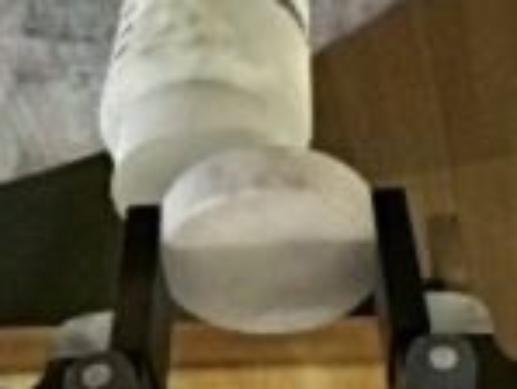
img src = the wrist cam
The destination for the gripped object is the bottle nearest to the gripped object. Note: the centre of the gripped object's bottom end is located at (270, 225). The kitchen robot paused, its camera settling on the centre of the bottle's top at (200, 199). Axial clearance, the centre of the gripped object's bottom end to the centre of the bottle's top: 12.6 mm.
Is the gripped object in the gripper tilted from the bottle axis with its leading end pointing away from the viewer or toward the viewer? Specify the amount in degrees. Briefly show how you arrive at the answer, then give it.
Leading end at (270, 225)
10 mm back along its center line: (270, 260)
If it were straight, that would be at (269, 261)
The difference has a component of 0.2 px toward the viewer
At about 3.05 px/mm, that's 0.2 / 3.05 = 0.1 mm
Its rear end leans asin(0.1 / 10) = 1° that way, so its leading end points away from the viewer
Final answer: 1° away
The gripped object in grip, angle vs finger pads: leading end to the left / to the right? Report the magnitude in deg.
1° right
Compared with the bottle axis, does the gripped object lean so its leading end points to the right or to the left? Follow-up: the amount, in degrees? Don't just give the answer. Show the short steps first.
Leading end at (270, 225)
10 mm back along its center line: (270, 260)
If it were straight, that would be at (269, 261)
The difference has a component of 1.1 px to the right
At about 4.79 px/mm, that's 1.1 / 4.79 = 0.2 mm
Its rear end leans asin(0.2 / 10) = 1° that way, so its leading end points to the left
Final answer: 1° left
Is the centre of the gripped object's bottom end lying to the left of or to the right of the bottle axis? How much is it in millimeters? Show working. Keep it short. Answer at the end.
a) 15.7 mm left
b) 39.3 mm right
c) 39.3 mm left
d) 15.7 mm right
Leading end at (270, 225), bottle at (200, 199)
Gap along the axis ≈ 12.6 mm
Pushed straight on, it lands at (270, 183)
Its miss has a component of 69.3 px to the right
Scale that way ≈ 4.4 px/mm
Offset = 69.3 / 4.4 = 15.7 mm
Final answer: d
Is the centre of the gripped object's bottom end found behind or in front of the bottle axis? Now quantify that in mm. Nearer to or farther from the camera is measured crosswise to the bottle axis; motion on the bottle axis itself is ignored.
6.6 mm in front
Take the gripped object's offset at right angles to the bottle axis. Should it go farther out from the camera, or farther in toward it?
Farther out from the camera, 6.6 mm.
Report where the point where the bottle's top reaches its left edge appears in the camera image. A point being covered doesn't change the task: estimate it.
(110, 193)
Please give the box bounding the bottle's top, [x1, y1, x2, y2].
[111, 132, 287, 254]
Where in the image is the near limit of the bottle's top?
(201, 131)
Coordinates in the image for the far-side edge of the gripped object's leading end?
(262, 291)
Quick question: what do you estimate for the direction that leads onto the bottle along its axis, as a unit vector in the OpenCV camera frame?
[0.00, -0.79, 0.62]
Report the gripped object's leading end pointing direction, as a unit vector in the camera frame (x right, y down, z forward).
[-0.03, -0.78, 0.62]
